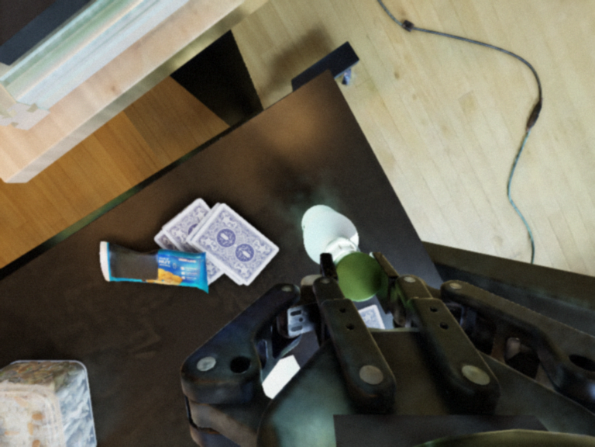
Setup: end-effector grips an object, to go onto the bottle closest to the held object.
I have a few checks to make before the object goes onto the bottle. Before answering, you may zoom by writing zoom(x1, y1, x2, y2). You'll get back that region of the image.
zoom(300, 210, 400, 310)
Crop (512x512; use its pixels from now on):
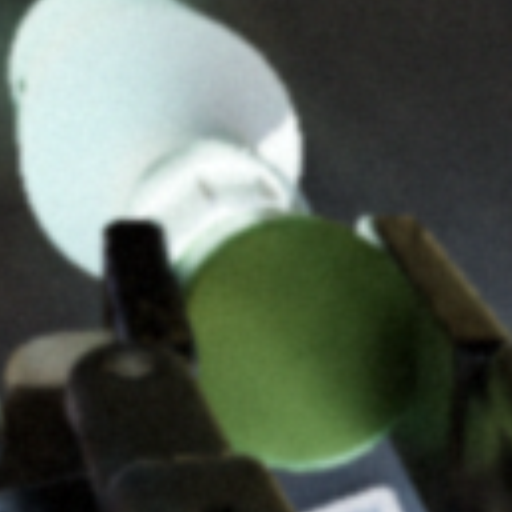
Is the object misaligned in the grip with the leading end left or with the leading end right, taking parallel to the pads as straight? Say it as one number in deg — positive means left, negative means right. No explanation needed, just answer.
0
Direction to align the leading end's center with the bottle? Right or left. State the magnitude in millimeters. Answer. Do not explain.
2.7 mm left
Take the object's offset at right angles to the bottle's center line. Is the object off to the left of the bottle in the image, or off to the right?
It's off to the right.
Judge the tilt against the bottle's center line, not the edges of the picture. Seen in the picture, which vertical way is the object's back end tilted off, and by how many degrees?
Up, 13°
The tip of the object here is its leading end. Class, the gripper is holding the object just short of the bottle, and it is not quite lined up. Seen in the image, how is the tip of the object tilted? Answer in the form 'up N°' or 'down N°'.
down 13°
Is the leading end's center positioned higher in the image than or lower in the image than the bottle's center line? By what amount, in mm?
3.6 mm lower
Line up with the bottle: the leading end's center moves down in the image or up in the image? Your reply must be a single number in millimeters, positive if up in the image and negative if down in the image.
3.6
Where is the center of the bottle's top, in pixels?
(241, 279)
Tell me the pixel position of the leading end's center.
(272, 323)
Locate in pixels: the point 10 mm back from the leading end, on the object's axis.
(289, 336)
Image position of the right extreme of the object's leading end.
(387, 323)
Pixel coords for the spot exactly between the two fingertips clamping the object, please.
(258, 288)
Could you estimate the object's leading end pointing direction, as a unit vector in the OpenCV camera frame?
[0.03, 0.05, 1.00]
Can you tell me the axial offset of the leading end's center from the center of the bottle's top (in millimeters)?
5.5
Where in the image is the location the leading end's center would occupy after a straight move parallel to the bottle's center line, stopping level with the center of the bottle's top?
(261, 307)
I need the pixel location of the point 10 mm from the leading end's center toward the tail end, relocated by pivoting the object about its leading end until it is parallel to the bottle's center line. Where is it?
(293, 355)
